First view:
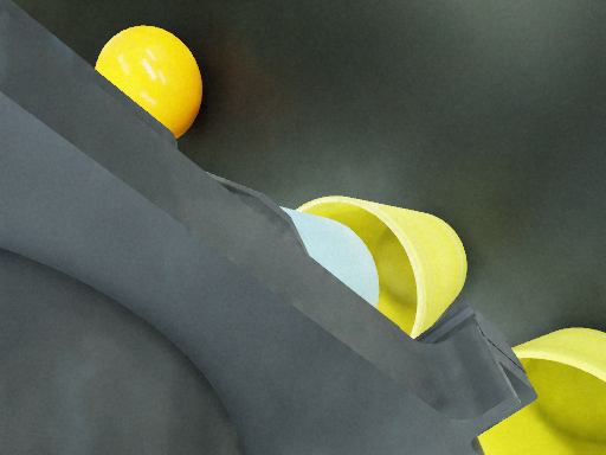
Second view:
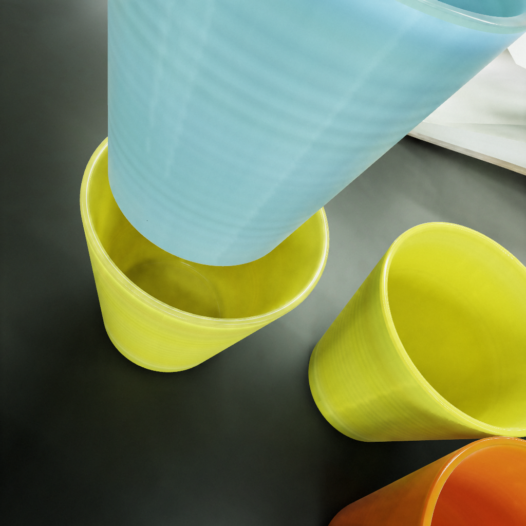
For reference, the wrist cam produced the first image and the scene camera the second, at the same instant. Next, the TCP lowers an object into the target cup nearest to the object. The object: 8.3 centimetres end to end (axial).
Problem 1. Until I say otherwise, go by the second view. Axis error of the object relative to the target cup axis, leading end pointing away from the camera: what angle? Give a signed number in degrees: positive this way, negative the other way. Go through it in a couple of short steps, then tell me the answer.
If it were straight, the object would be seen about 40° from end-on
It's seen about 44° from end-on
Its rear end leans 44 - 40 = 4° away from the camera, so its leading end points towards the camera
Answer: -4
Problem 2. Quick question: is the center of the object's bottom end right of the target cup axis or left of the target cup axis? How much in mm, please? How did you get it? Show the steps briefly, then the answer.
Leading end at [203, 188], target cup at [216, 206]
Gap along the axis ≈ 5.3 mm
Pushed straight in, it lands at [199, 199]
Its miss has a component of 18.3 px left
Scale that way ≈ 3.32 px/mm
Offset = 18.3 / 3.32 = 5.5 mm
Answer: Left, 5.5 mm
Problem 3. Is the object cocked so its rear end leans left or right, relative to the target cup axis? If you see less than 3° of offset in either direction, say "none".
none
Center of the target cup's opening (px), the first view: [336, 289]
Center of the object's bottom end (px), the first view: [320, 283]
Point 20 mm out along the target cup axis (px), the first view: [308, 298]
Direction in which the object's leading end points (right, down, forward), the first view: [0.53, -0.05, 0.85]
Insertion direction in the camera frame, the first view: [0.59, -0.08, 0.80]
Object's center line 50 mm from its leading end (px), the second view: [273, 42]
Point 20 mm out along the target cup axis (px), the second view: [235, 164]
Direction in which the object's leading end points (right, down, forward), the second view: [-0.40, 0.52, 0.76]
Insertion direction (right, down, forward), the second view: [-0.35, 0.48, 0.81]
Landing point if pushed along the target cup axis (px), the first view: [327, 281]
